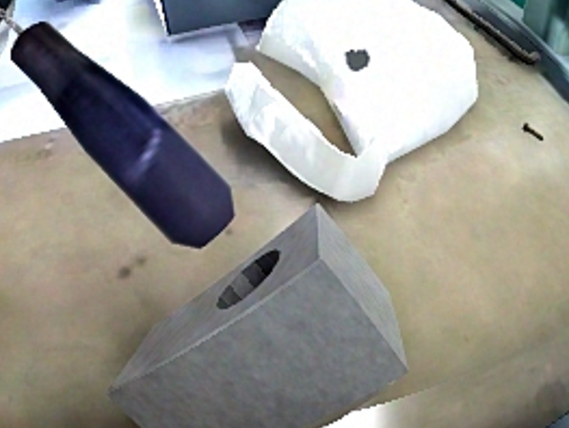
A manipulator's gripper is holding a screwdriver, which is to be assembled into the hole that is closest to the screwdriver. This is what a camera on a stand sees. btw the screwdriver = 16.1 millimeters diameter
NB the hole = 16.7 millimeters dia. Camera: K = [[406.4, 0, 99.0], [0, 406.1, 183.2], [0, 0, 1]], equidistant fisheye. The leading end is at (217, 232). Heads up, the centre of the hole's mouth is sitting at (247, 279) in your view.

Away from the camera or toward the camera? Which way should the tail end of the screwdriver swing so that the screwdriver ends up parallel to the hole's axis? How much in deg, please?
2° toward
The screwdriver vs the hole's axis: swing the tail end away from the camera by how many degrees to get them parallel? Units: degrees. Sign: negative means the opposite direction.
-2
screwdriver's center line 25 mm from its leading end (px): (128, 139)
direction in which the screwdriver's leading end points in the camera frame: [0.67, 0.72, -0.18]
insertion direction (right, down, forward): [0.67, 0.72, -0.15]
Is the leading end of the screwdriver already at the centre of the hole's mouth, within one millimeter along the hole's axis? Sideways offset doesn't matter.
no
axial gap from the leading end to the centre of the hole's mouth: 11.1 mm
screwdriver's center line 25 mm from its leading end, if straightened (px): (128, 138)
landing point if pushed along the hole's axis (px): (254, 273)
